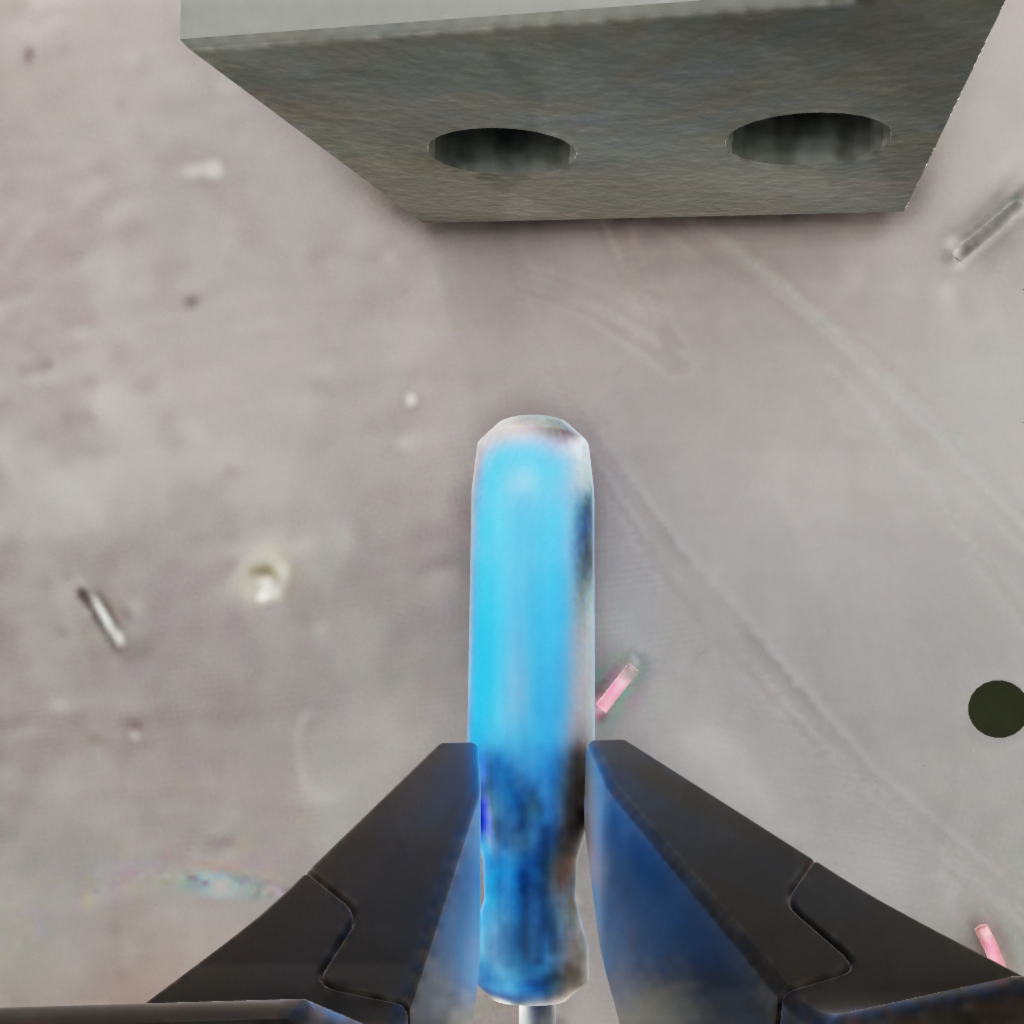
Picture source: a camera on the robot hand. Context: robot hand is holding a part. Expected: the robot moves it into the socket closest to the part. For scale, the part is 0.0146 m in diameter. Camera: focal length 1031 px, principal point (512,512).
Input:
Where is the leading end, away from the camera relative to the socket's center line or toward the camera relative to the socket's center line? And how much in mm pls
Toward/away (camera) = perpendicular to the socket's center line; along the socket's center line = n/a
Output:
1.8 mm toward

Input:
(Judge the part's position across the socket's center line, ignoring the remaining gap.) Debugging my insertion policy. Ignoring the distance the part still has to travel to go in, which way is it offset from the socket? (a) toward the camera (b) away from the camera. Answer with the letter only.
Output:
a

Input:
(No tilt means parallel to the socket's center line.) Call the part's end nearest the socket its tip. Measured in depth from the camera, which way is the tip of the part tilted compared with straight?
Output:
Away from the camera

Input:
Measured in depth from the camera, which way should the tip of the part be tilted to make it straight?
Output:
Toward the camera

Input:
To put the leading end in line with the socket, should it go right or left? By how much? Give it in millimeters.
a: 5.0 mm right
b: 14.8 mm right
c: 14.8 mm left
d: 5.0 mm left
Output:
d

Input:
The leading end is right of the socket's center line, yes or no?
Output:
yes

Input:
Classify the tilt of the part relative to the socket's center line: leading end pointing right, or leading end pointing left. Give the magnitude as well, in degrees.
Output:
1° left

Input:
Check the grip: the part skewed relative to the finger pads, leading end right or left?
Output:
right

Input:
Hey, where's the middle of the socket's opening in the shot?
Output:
(502,153)

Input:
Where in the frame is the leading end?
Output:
(533,422)

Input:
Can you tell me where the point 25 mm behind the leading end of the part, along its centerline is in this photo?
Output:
(532,626)

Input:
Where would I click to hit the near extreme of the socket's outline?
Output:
(501,128)

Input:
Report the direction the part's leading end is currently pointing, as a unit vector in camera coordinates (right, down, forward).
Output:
[0.01, -0.97, 0.26]

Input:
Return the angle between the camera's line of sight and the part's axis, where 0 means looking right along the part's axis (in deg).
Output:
70

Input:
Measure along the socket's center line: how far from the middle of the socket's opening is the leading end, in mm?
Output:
32.9 mm

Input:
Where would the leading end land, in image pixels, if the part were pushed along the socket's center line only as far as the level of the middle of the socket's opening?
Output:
(543,150)

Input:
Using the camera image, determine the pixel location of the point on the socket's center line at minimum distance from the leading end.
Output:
(492,421)

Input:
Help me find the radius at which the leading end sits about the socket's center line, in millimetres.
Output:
5.3
